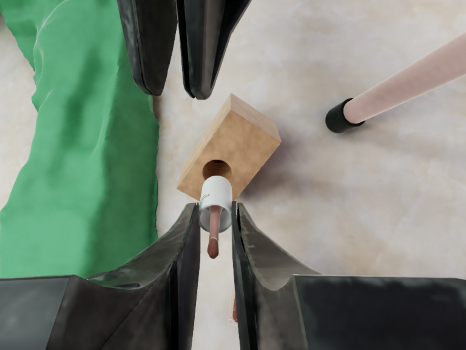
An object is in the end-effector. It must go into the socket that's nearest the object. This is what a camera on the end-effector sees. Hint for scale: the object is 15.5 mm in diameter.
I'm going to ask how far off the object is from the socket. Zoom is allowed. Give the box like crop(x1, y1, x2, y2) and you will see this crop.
crop(130, 120, 300, 290)
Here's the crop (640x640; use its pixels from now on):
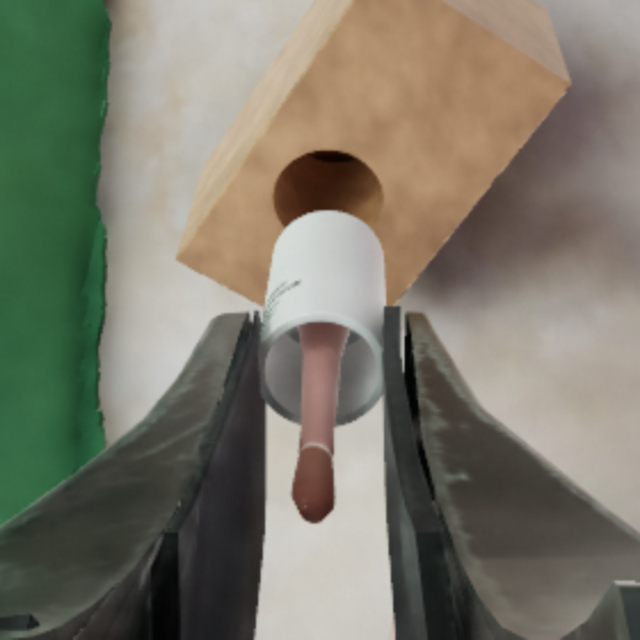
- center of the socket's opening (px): (328, 199)
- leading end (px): (328, 259)
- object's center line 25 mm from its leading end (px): (322, 346)
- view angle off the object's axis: 25 degrees
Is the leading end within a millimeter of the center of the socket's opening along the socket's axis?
no
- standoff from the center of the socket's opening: 23.8 mm
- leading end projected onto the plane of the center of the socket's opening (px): (335, 180)
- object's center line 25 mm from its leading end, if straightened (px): (319, 366)
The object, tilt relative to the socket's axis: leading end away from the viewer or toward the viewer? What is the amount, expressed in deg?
away, 7 degrees
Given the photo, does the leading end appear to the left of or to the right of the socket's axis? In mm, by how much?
right, 0.8 mm
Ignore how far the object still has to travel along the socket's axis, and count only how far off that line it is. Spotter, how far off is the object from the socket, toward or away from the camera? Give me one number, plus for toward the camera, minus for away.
+3.6 mm
